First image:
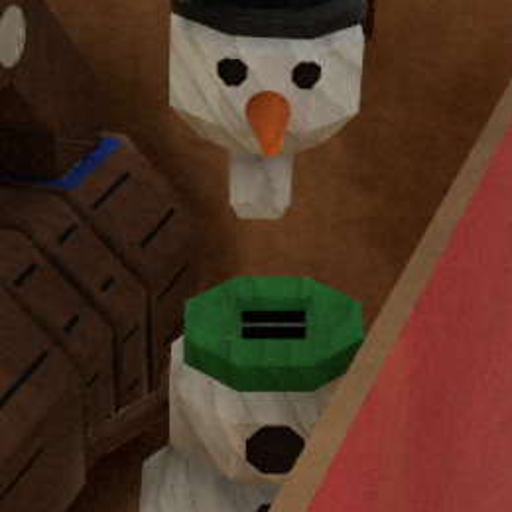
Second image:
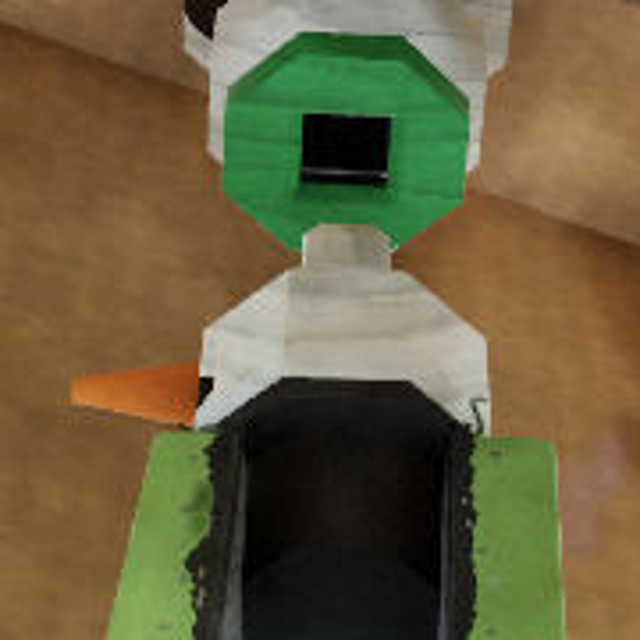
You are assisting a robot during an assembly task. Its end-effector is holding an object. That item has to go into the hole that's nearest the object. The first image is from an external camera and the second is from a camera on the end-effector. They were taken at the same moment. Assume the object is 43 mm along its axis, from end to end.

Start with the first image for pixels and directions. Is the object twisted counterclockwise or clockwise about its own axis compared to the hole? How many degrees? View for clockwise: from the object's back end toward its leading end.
1° counterclockwise
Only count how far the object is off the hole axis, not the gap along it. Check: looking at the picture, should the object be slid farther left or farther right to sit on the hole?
Farther right
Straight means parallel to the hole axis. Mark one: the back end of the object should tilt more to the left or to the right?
left
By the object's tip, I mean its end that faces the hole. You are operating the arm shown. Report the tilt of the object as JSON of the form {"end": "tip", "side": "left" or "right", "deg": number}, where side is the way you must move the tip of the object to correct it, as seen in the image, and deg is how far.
{"end": "tip", "side": "right", "deg": 2}
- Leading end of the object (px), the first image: (258, 210)
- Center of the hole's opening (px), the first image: (274, 318)
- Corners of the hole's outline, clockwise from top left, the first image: (237, 300), (309, 300), (312, 336), (237, 336)
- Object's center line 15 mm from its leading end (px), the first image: (262, 108)
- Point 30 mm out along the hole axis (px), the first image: (278, 121)
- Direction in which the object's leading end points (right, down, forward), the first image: [-0.11, 0.87, 0.48]
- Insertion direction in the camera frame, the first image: [-0.08, 0.87, 0.48]
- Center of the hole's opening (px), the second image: (345, 158)
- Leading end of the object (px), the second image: (346, 245)
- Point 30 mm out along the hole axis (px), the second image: (341, 364)
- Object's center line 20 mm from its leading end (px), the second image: (342, 402)
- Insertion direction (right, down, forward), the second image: [-0.01, -0.46, 0.89]
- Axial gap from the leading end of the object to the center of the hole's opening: 1.68 cm
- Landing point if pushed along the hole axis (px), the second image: (348, 138)
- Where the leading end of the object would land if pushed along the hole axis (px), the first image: (256, 317)
